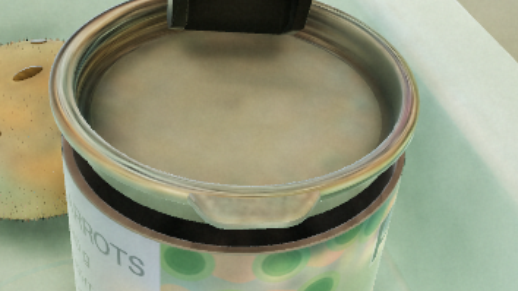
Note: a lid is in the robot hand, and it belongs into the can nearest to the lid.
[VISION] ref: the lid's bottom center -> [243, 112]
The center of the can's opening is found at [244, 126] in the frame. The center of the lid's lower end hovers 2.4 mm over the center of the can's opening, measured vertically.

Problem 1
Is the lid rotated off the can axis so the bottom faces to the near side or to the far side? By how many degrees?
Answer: 0°
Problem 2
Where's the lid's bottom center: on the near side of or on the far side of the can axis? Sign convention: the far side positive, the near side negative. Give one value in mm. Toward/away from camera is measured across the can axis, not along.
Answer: 1.3
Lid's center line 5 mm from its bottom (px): [245, 91]
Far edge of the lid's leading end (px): [251, 29]
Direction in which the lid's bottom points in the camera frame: [-0.20, 0.79, 0.57]
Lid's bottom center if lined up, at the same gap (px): [245, 116]
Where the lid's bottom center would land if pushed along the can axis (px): [242, 122]
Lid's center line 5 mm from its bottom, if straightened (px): [245, 91]
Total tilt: 0°
